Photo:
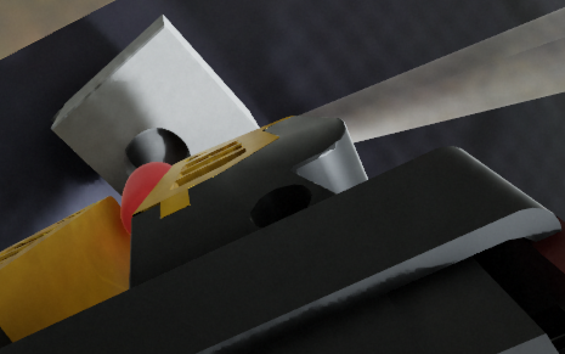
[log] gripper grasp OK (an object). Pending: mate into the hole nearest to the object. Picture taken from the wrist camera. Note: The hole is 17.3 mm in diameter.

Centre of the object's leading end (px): [157, 192]
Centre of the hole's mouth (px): [157, 160]
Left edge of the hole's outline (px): [123, 160]
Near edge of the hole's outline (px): [156, 127]
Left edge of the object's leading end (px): [124, 192]
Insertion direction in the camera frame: [-0.06, -0.29, 0.96]
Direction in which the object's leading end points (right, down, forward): [-0.01, -0.23, 0.97]
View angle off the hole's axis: 22 deg

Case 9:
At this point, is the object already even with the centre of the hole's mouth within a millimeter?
No
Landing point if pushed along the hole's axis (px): [156, 175]

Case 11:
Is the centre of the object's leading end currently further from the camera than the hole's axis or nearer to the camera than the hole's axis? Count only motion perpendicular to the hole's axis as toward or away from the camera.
Further

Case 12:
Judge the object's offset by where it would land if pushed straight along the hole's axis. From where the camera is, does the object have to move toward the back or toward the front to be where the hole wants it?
front
